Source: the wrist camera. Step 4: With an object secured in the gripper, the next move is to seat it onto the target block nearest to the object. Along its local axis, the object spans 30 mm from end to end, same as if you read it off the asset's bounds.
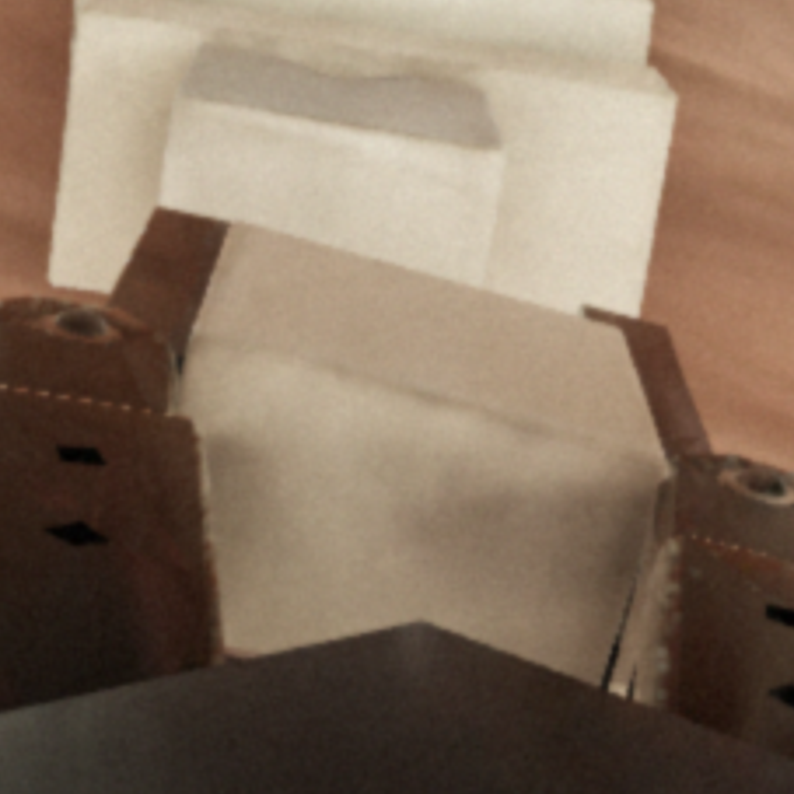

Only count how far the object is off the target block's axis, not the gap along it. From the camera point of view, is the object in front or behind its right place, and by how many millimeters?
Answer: Behind, 3.1 mm
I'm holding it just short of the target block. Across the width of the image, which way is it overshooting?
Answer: To the right.
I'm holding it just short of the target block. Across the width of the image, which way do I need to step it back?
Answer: To the left.
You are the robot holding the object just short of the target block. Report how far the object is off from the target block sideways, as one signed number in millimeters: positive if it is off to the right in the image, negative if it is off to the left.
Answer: +5.1 mm
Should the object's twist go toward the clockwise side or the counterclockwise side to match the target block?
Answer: counterclockwise
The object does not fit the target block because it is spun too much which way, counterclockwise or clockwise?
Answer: clockwise
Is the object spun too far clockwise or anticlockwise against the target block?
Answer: clockwise
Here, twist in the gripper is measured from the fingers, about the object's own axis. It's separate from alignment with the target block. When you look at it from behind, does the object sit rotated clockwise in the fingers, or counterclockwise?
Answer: clockwise
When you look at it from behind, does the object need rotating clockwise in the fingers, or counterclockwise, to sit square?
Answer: counterclockwise
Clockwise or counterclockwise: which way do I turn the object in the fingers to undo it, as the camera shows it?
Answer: counterclockwise
